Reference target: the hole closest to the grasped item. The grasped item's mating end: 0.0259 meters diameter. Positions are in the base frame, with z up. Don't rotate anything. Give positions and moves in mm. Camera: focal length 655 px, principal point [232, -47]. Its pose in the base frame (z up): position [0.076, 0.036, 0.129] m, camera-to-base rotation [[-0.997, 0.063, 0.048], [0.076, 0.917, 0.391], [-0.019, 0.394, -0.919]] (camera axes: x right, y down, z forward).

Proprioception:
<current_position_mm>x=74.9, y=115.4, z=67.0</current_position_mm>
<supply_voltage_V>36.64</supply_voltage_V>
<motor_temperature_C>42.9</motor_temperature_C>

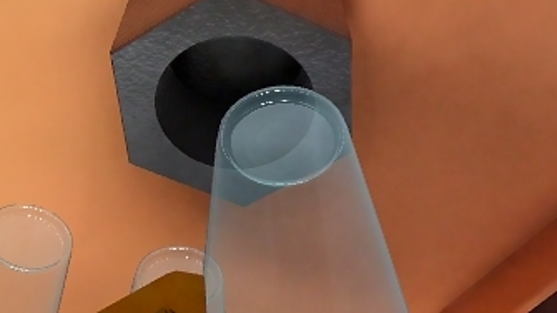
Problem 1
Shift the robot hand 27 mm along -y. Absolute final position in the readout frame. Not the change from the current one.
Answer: x=74.9, y=88.4, z=67.0

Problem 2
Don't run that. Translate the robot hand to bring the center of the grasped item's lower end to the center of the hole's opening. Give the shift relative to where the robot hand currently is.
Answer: x=8.2, y=-5.9, z=-2.3
